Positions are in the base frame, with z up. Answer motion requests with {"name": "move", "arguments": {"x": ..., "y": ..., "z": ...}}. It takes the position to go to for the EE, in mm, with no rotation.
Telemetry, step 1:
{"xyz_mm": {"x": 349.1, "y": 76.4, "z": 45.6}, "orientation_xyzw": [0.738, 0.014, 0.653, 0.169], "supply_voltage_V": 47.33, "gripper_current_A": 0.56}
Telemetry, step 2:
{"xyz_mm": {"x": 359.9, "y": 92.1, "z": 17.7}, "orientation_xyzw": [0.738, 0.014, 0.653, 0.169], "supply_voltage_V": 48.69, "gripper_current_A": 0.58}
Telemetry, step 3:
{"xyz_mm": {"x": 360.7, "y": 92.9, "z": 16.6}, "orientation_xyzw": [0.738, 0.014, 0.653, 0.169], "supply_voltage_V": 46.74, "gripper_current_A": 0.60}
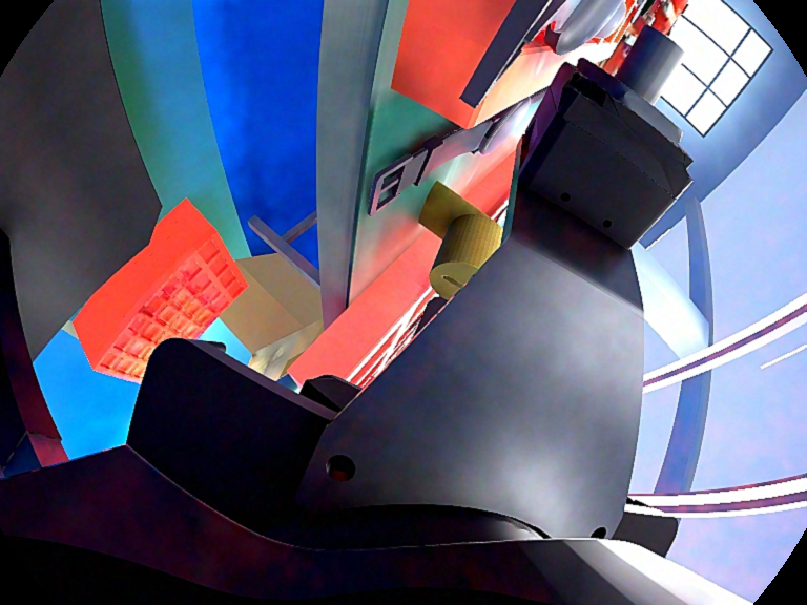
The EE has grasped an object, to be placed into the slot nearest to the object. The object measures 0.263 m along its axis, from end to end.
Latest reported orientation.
[0.738, 0.014, 0.653, 0.169]
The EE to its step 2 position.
{"name": "move", "arguments": {"x": 359.9, "y": 92.1, "z": 17.7}}
